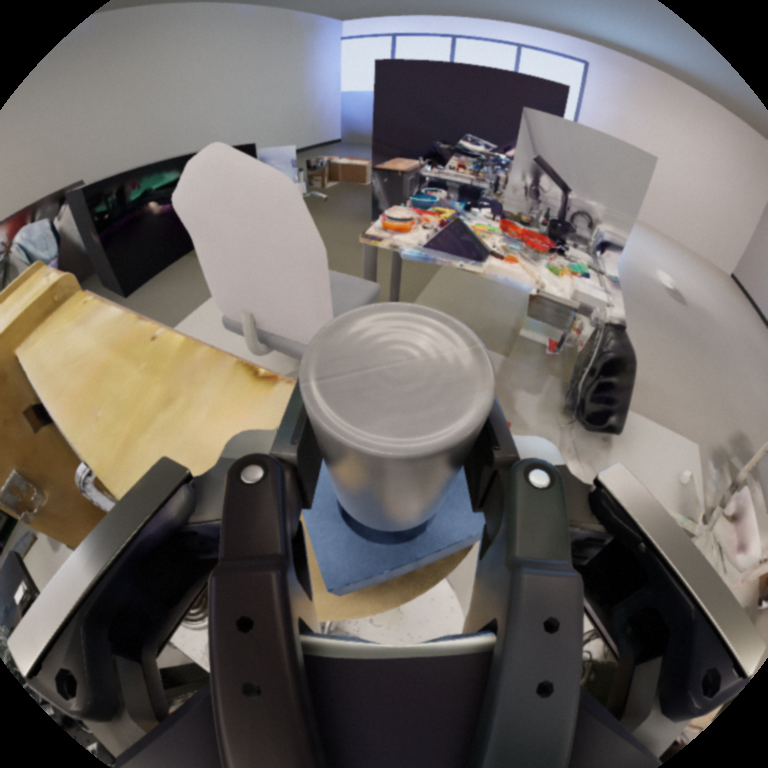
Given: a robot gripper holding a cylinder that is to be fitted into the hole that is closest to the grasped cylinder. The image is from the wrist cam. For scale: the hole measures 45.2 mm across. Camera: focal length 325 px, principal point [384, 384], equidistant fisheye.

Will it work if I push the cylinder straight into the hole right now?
Yes. It's lined up and straight, so slide it straight in.
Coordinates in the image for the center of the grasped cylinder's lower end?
[390, 475]
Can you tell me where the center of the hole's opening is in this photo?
[388, 493]
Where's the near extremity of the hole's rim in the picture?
[380, 544]
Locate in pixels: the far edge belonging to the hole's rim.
[394, 448]
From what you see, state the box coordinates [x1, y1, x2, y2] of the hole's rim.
[336, 448, 439, 544]
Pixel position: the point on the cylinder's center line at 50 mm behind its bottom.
[398, 397]
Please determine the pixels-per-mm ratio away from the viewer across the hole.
2.2
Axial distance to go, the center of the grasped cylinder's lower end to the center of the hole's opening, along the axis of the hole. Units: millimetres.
20 mm
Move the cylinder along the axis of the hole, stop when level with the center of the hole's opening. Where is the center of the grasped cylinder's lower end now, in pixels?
[388, 493]
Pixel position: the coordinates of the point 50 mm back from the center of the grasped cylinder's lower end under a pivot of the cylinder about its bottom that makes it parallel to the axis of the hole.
[402, 392]
